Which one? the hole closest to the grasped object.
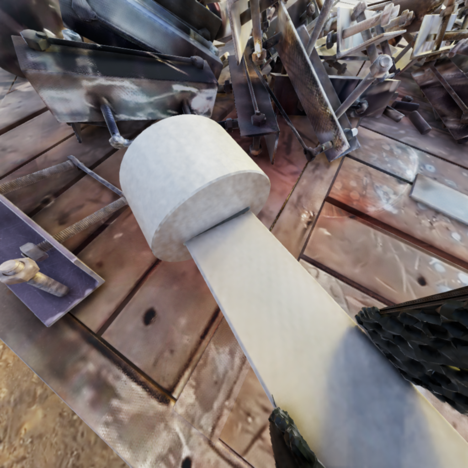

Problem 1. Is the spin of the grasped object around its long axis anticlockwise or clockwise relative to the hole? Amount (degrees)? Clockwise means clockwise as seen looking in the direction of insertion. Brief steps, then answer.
Across its leading end, its midline runs from (185, 243) to (250, 212)
Matched to the hole, that would run from (186, 244) to (250, 209)
So it's rolled about 5° clockwise
Final answer: clockwise, 5 degrees
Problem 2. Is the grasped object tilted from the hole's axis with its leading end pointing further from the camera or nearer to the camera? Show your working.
If it were straight, the grasped object would be seen about 67° from end-on
It's seen about 56° from end-on
Its tail end leans 67 - 56 = 11° nearer to the camera, so its leading end points further from the camera
Final answer: further
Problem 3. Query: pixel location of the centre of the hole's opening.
(219, 225)
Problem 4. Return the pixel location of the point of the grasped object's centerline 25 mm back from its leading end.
(250, 266)
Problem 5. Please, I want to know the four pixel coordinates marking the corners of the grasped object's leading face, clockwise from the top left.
(184, 241), (250, 210), (250, 214), (186, 244)
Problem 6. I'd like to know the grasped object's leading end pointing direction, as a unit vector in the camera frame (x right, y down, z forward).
[-0.54, -0.69, 0.48]
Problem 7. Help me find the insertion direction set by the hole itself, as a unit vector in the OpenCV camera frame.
[-0.55, -0.78, 0.30]
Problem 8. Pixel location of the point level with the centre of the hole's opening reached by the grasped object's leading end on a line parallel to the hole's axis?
(218, 224)
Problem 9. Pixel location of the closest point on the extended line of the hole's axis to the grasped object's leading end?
(220, 227)
